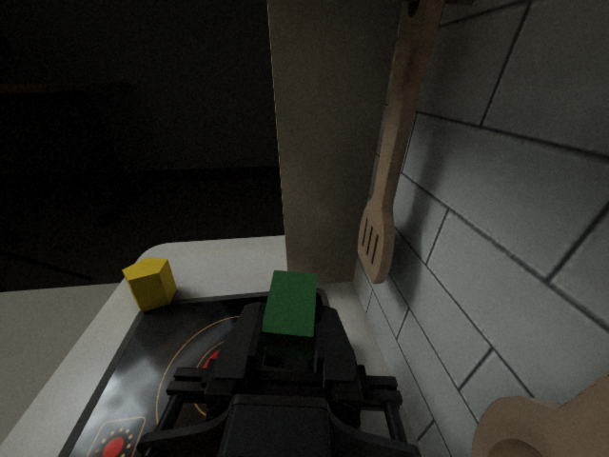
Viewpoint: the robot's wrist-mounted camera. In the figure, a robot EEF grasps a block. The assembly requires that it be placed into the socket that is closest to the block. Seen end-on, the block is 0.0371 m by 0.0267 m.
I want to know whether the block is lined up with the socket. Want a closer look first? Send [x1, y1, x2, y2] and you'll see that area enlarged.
[200, 220, 370, 390]
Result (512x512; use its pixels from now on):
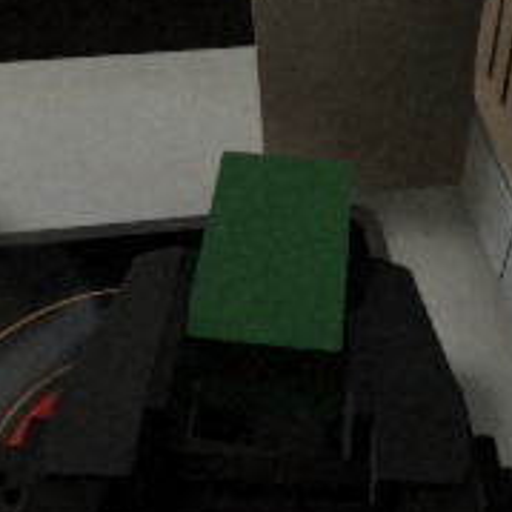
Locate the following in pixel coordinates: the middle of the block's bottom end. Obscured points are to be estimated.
[281, 323]
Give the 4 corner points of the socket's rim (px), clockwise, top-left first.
[233, 284], [343, 298], [323, 457], [189, 436]
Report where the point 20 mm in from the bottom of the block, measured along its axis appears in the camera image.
[278, 284]
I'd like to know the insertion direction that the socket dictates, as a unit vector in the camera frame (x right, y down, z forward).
[0.00, 0.84, 0.54]
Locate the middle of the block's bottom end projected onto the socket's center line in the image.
[270, 302]
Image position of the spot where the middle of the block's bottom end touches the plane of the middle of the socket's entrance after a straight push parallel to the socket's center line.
[283, 382]
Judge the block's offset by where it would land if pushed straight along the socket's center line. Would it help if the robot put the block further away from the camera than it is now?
Yes
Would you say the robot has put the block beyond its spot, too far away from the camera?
No
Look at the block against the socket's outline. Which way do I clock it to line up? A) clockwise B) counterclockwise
A
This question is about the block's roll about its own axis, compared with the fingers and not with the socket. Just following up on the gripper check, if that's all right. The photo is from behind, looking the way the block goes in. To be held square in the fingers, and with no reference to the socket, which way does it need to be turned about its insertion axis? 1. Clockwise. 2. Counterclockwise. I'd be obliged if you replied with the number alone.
2
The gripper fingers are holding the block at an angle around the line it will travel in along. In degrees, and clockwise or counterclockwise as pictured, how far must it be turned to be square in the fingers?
4 degrees, counterclockwise
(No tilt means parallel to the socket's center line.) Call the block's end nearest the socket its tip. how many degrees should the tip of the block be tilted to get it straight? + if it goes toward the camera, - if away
+13°
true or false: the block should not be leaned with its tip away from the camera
true
